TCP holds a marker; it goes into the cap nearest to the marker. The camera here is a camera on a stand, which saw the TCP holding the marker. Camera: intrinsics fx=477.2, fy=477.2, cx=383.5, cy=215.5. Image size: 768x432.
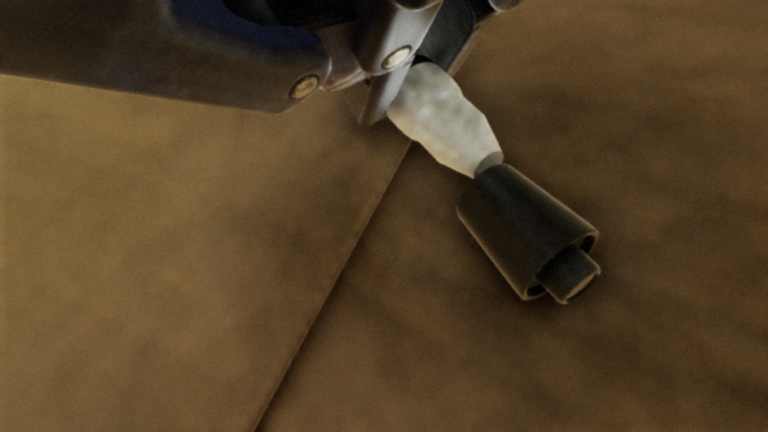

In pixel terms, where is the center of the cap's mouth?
[484, 192]
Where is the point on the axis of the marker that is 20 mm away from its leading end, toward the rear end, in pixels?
[435, 113]
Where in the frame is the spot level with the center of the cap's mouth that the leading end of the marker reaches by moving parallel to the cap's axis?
[498, 175]
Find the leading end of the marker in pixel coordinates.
[488, 166]
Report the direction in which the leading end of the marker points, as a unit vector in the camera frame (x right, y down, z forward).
[0.52, 0.67, -0.53]
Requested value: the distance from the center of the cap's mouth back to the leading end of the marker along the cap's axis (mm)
3.2
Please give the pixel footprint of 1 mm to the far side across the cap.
2.1
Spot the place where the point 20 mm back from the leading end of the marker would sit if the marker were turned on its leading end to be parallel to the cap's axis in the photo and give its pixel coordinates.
[434, 115]
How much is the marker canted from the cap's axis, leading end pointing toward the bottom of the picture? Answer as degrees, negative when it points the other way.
1
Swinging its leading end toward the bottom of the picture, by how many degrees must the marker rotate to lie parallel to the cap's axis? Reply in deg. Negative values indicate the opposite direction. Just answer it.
-1
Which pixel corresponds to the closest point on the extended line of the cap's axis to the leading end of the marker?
[475, 182]
